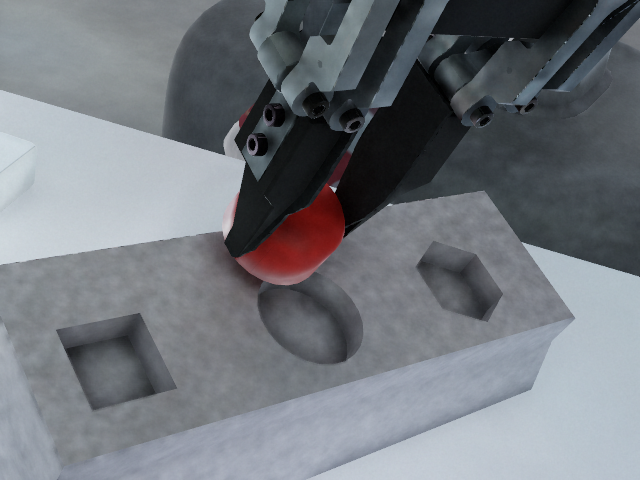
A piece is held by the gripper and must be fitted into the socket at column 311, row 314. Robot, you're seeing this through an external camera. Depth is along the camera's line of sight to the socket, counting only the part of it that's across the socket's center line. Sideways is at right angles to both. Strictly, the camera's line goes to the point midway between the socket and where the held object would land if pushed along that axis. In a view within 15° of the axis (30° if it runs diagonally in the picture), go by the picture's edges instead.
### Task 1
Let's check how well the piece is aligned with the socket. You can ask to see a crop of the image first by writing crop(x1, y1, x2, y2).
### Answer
crop(50, 20, 430, 400)
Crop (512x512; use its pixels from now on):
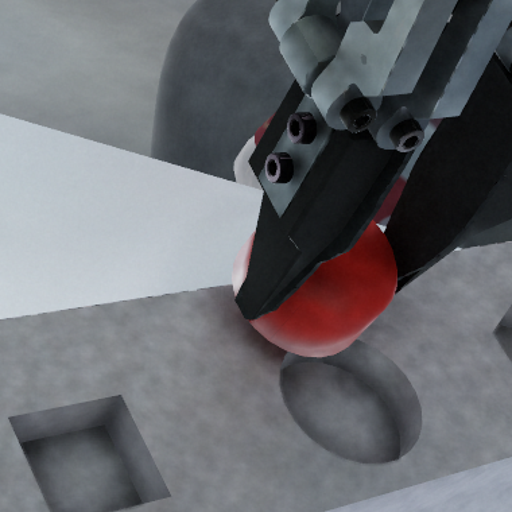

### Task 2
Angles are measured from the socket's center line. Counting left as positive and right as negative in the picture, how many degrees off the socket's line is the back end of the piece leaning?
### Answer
-6°

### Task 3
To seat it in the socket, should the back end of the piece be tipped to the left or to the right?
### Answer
left

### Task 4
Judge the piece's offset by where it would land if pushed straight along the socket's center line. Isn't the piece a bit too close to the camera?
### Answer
No

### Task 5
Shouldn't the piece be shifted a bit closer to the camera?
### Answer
Yes

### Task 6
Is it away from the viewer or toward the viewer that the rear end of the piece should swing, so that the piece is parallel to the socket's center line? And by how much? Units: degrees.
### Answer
Away, 5°

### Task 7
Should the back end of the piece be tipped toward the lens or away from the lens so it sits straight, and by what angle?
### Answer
Away from the lens, 5°
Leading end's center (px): (298, 293)
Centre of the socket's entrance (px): (352, 397)
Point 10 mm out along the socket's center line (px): (372, 369)
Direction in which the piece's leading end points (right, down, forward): [-0.48, 0.51, 0.71]
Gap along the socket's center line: 6.3 mm
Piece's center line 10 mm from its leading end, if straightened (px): (317, 263)
